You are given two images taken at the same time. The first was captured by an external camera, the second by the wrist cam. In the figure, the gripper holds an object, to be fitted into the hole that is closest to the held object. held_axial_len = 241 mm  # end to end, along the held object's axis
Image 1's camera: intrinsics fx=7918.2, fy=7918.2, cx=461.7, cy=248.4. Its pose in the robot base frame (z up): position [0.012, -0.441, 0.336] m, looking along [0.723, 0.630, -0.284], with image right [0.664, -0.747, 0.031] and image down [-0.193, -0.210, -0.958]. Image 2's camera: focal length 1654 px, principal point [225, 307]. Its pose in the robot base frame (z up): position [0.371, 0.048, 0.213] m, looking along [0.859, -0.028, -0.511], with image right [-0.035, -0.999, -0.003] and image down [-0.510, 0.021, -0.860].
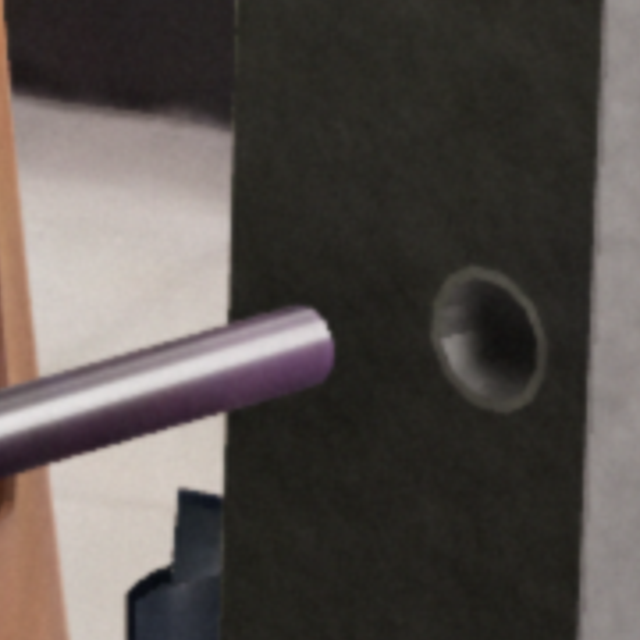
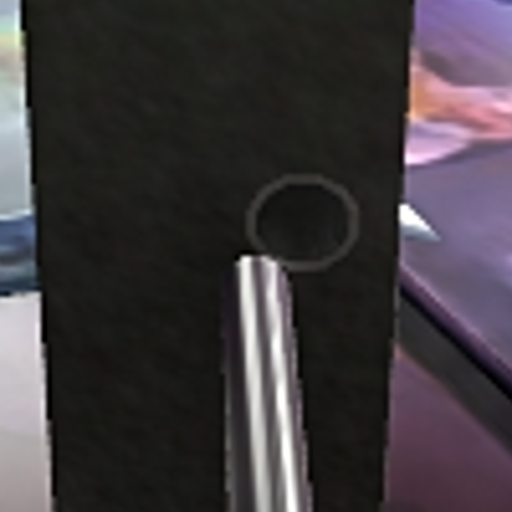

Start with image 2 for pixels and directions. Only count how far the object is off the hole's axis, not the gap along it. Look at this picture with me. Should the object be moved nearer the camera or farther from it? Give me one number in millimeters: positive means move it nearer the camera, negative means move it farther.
-3 mm
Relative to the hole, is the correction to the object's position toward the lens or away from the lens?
Away from the lens
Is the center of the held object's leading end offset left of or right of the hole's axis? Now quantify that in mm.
left, 7 mm
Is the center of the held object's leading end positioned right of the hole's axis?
no
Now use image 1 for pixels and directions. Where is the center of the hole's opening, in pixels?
[488, 339]
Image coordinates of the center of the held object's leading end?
[303, 345]
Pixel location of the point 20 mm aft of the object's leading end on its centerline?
[159, 391]
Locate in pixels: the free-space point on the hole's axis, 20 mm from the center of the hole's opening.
[347, 382]
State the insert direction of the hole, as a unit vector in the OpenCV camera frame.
[0.66, -0.19, 0.72]
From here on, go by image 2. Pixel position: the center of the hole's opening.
[303, 223]
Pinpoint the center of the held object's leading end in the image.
[254, 284]
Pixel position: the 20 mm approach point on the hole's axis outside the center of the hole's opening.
[316, 302]
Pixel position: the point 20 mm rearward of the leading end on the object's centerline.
[265, 377]
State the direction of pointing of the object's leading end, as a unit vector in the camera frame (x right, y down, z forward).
[-0.05, -0.52, 0.85]
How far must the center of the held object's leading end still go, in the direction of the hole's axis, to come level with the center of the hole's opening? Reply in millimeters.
18 mm
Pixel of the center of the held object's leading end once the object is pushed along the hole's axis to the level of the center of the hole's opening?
[247, 213]
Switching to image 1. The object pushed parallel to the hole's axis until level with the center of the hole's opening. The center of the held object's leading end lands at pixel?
[432, 307]
